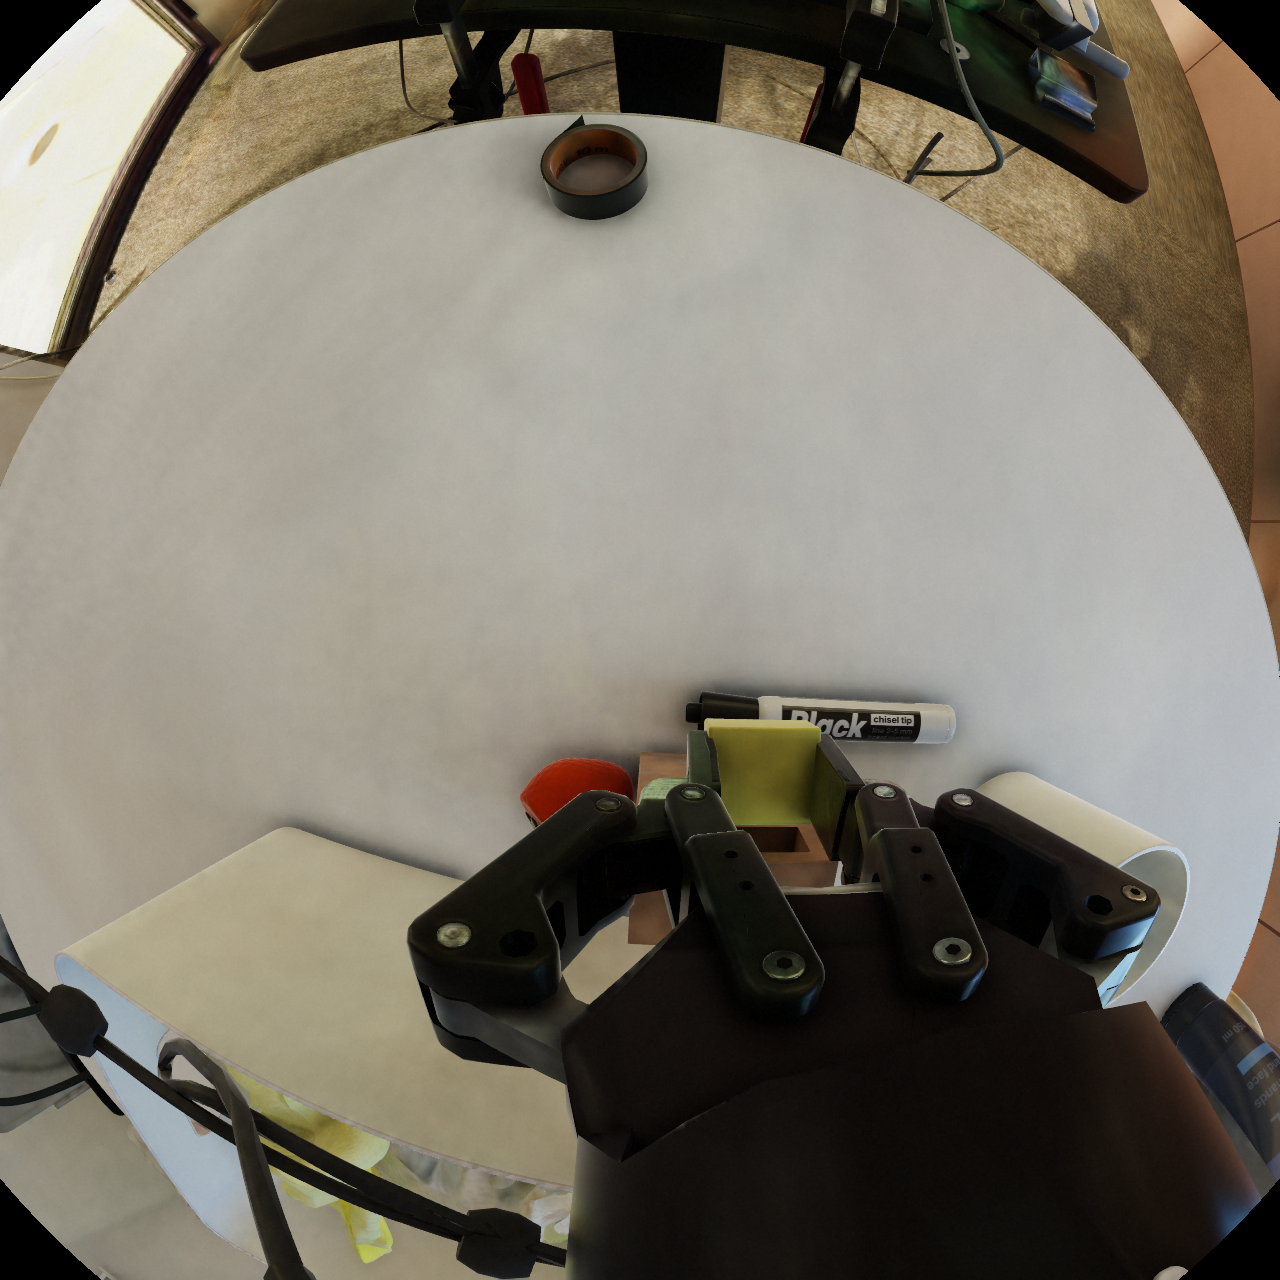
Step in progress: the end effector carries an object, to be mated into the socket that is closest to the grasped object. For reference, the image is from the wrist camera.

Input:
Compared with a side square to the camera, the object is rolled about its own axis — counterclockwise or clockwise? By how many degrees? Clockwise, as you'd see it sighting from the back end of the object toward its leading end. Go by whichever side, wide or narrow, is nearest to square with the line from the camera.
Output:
Counterclockwise, 11 degrees
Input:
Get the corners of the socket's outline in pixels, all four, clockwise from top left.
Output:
(696, 825), (797, 826), (810, 852), (700, 851)
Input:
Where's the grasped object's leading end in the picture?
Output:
(755, 816)
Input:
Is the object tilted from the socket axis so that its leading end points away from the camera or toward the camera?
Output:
Toward
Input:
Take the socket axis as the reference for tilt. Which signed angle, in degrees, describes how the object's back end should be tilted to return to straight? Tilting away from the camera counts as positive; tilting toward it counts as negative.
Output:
-7°
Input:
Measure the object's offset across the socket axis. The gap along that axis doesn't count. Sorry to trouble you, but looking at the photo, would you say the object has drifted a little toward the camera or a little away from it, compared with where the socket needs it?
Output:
toward
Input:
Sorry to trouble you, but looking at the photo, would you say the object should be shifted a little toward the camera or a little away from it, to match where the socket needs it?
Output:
away
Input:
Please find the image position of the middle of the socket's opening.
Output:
(752, 839)
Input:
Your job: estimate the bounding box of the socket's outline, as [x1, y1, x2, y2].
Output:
[696, 825, 810, 852]
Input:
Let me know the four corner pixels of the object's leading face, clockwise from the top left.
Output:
(699, 808), (800, 808), (813, 824), (703, 825)
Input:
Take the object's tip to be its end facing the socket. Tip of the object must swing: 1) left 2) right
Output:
1
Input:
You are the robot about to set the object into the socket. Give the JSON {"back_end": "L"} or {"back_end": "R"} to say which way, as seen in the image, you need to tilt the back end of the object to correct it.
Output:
{"back_end": "R"}
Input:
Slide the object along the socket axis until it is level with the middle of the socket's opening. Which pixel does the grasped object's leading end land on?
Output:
(751, 847)
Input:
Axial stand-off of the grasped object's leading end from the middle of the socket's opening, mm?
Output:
10 mm
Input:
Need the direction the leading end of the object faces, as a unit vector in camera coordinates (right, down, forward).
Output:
[-0.03, 1.00, 0.02]
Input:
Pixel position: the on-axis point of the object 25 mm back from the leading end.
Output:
(760, 734)
